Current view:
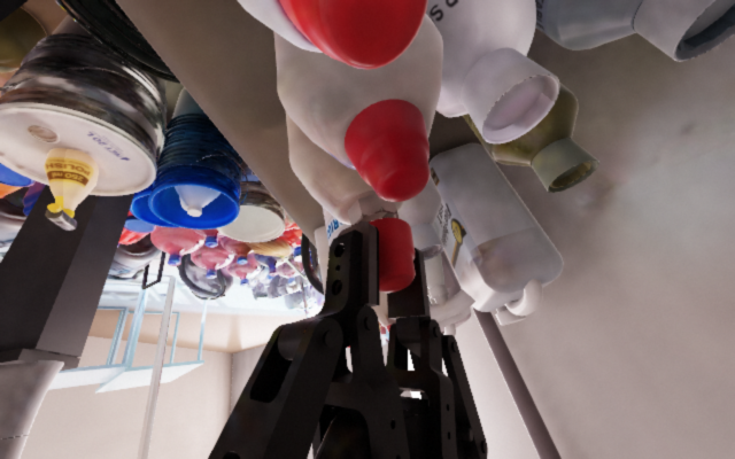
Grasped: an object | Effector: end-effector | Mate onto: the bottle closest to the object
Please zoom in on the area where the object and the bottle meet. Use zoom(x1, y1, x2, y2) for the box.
zoom(320, 180, 470, 330)
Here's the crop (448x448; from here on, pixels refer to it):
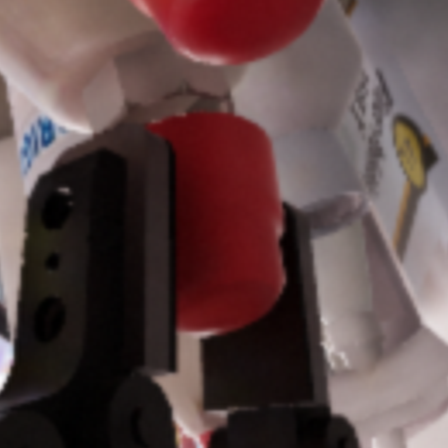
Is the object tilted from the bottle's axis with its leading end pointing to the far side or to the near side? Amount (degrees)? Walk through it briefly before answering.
Leading end at (179, 174)
20 mm back along its center line: (211, 266)
If it were straight, that would be at (210, 274)
The difference has a component of 6.3 px to the near side
At about 2.04 px/mm, that's 6.3 / 2.04 = 3.1 mm
Its rear end leans asin(3.1 / 20) = 9° that way, so its leading end points to the far side
So: Far side, 9°
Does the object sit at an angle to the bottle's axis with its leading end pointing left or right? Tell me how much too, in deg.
Left, 2°
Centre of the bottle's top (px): (166, 135)
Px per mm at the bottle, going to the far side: 2.7
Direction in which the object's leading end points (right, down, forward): [-0.23, -0.74, 0.63]
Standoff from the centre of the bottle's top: 9.1 mm
